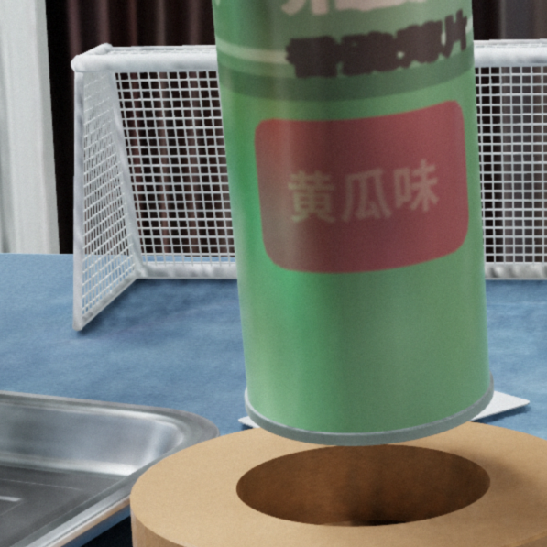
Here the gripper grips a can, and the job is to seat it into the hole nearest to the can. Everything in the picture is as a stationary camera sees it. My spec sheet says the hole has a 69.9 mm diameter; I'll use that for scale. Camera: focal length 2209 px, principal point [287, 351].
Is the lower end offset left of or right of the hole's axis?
Right
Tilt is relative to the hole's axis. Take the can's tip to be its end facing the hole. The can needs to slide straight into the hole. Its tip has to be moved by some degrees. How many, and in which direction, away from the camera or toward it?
6 degrees, toward the camera.
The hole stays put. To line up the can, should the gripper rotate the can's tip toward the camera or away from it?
Rotate the tip 6° toward the camera.
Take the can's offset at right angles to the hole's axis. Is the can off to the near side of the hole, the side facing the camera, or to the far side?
far
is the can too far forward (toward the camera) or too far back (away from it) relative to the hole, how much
too far back, 7.5 mm
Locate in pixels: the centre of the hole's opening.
[362, 483]
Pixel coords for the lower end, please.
[369, 396]
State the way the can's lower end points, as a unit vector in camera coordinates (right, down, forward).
[0.08, 0.93, 0.36]
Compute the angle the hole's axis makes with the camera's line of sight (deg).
71°
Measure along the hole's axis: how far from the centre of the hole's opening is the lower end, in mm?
22.6 mm
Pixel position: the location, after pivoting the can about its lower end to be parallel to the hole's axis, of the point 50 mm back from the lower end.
[363, 219]
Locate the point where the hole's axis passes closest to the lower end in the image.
[360, 404]
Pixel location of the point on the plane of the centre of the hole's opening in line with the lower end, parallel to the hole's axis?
[371, 474]
